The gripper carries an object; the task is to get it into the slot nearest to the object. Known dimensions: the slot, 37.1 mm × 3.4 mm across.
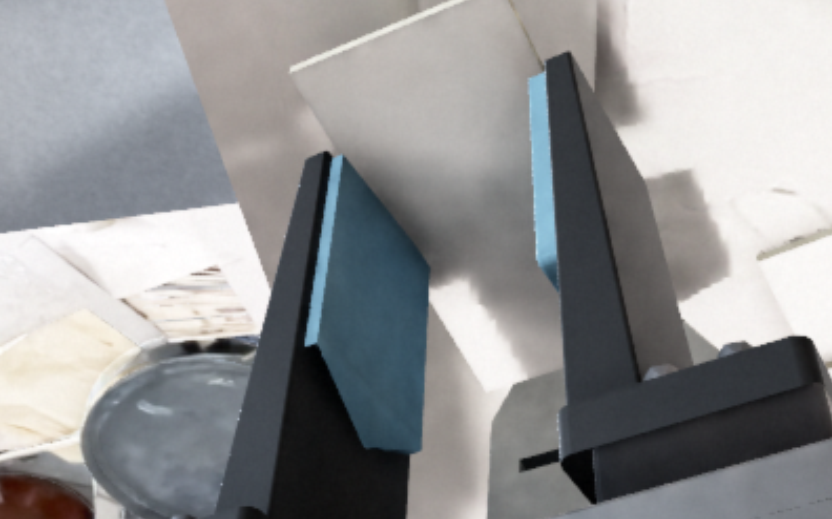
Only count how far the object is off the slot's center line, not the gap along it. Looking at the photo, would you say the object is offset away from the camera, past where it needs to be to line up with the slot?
No
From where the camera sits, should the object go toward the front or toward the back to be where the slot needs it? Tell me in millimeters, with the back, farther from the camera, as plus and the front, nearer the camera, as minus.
+4 mm
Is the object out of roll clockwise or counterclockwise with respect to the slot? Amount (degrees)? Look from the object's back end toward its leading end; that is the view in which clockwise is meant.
0°
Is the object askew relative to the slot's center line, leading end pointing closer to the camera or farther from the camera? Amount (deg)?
2° closer
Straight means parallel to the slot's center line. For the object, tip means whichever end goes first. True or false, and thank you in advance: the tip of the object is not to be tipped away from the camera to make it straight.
False
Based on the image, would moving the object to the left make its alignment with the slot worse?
No
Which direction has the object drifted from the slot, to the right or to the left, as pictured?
It has drifted to the right.
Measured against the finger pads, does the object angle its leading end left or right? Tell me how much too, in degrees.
2° left
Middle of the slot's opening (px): (606, 441)
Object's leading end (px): (576, 359)
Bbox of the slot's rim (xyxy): [519, 409, 698, 472]
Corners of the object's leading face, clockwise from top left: (487, 383), (670, 325), (671, 333), (486, 392)
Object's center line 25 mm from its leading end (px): (520, 257)
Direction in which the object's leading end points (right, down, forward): [0.42, 0.77, 0.48]
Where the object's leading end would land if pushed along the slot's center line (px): (626, 449)
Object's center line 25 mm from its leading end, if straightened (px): (521, 259)
